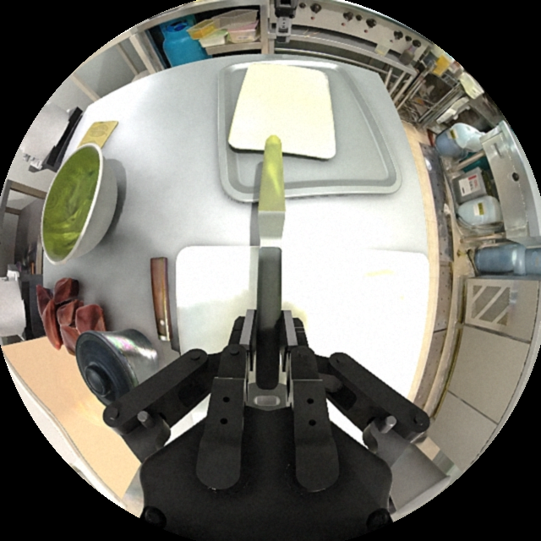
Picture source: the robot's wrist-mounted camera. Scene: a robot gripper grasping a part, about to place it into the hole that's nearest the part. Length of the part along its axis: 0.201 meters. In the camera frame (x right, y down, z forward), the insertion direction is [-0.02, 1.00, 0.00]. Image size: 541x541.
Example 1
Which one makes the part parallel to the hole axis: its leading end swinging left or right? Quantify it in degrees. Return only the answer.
0°
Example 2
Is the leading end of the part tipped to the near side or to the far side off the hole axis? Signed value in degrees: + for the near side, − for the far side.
0
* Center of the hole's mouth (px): [266, 400]
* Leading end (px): [267, 387]
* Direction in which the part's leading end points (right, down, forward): [-0.02, 1.00, 0.01]
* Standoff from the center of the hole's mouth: 16 mm
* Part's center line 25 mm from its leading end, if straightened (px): [267, 359]
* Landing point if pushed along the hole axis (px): [266, 403]
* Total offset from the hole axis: 4 mm
